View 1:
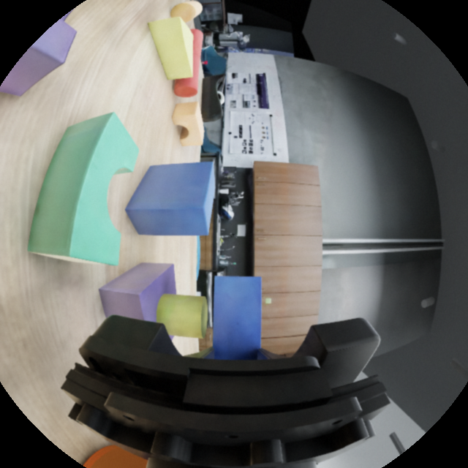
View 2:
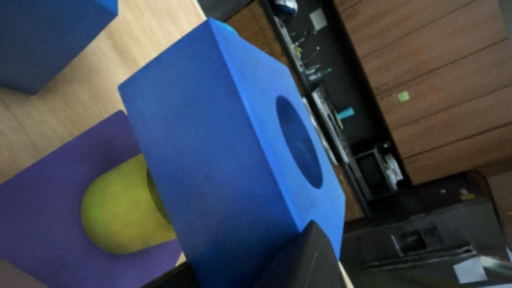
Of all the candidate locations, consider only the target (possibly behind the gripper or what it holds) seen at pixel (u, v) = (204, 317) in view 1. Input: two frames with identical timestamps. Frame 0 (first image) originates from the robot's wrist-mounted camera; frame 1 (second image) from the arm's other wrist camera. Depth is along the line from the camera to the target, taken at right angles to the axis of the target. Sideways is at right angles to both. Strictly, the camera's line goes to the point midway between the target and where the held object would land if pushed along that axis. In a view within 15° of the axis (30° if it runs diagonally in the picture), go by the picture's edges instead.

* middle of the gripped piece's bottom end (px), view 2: [226, 171]
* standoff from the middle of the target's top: 10 mm
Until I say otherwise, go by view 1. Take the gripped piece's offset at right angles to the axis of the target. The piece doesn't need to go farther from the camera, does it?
No, it doesn't.
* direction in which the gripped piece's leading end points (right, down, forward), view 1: [-1.00, -0.01, 0.02]
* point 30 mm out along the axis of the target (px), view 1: [239, 318]
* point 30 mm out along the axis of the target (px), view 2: [249, 155]
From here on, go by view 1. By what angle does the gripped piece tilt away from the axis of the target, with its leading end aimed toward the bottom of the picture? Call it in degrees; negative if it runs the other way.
-1
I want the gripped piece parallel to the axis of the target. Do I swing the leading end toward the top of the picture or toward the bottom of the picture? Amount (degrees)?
down, 1°
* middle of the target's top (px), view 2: [187, 182]
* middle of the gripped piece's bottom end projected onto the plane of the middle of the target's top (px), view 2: [208, 179]
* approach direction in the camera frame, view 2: [-0.84, 0.38, 0.39]
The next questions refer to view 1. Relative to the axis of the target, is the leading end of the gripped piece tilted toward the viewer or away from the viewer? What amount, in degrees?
0°
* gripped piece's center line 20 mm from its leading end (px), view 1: [238, 319]
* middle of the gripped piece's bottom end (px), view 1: [217, 318]
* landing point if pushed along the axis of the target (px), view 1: [206, 318]
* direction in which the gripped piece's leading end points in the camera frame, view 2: [-0.84, 0.37, 0.40]
